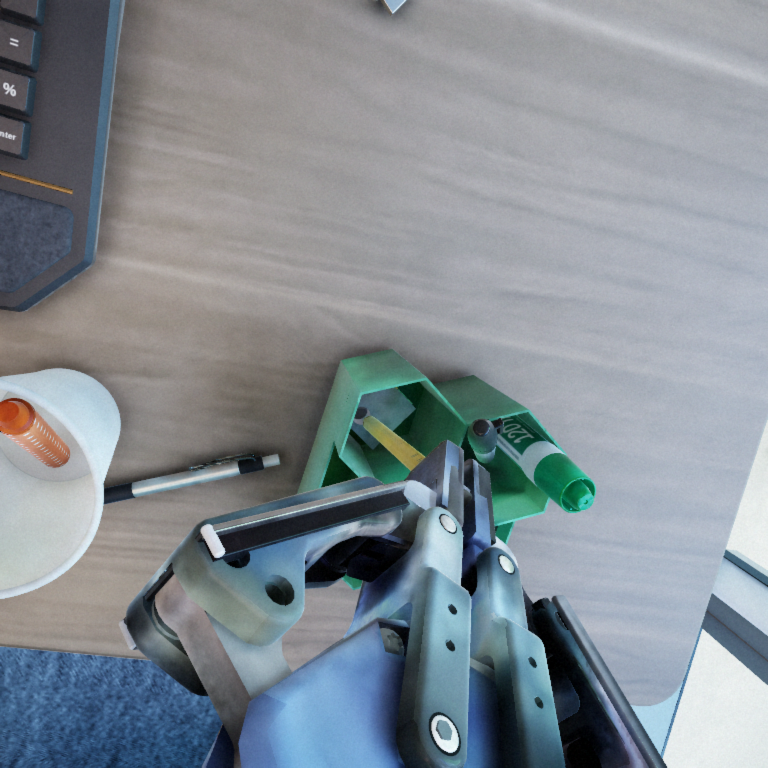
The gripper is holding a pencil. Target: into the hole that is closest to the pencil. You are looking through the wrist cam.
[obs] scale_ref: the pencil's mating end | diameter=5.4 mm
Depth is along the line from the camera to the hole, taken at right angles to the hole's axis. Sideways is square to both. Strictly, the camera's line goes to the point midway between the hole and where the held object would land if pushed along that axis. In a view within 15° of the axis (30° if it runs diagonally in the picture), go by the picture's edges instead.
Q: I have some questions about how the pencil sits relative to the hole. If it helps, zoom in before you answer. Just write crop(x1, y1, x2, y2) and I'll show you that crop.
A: crop(300, 380, 400, 480)
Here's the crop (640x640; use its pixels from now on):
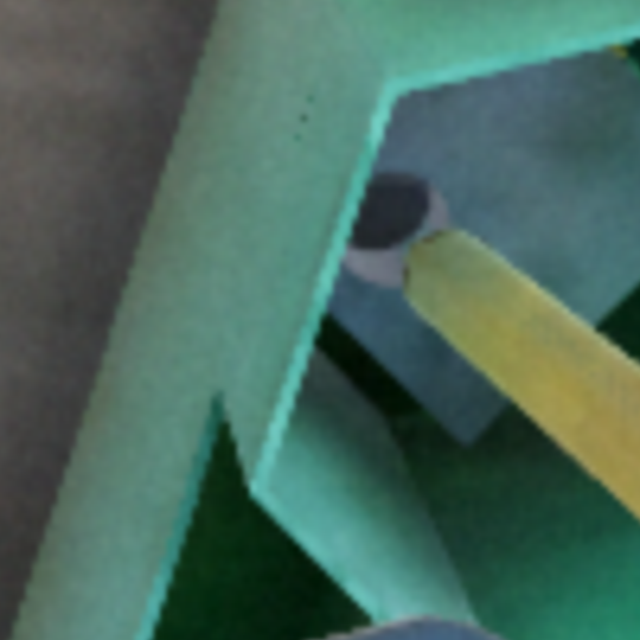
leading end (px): (411, 243)
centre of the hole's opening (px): (392, 228)
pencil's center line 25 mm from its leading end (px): (473, 297)
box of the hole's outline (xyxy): [333, 170, 451, 285]
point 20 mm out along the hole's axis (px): (426, 289)
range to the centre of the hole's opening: 34.4 cm
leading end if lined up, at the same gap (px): (413, 266)
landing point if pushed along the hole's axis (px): (390, 206)
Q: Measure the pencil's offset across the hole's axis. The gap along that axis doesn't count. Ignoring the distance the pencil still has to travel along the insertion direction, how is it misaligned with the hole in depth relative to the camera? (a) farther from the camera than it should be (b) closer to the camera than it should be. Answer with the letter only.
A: b
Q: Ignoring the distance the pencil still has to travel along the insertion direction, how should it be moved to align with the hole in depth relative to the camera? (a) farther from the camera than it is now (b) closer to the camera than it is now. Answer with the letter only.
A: a
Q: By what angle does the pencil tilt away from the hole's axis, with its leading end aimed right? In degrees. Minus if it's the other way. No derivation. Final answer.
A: -4.7
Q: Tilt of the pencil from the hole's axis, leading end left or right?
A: left
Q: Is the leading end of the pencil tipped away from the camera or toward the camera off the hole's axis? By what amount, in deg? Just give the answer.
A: away, 3.0°
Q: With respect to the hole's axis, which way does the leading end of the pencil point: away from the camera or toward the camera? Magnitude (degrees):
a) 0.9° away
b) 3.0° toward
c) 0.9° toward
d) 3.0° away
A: d
